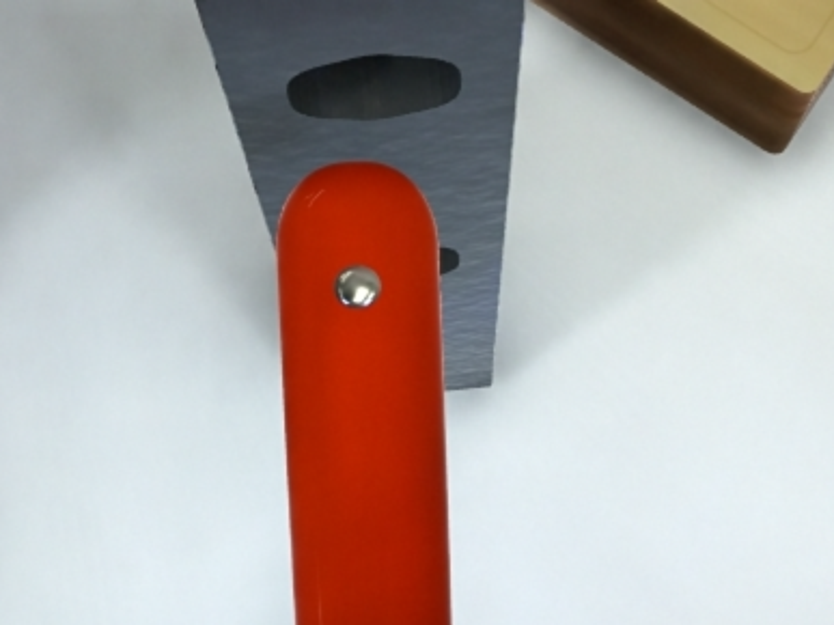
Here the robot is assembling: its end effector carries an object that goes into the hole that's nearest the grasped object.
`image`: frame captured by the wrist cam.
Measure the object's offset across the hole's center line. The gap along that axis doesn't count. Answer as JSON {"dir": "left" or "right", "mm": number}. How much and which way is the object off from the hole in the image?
{"dir": "left", "mm": 3.2}

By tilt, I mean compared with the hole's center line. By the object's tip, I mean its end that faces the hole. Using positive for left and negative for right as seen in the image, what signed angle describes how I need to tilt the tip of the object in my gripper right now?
3°

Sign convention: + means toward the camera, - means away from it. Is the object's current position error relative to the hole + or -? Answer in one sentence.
The error is +.

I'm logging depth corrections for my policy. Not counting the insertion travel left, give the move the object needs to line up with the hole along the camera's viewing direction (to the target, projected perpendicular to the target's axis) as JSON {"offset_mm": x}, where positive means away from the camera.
{"offset_mm": 6.0}

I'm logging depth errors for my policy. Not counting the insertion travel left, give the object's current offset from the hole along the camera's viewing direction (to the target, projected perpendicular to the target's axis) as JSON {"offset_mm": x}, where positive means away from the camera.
{"offset_mm": -6.0}

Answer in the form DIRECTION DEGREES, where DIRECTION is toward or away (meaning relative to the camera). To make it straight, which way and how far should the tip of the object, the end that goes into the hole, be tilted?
toward 6
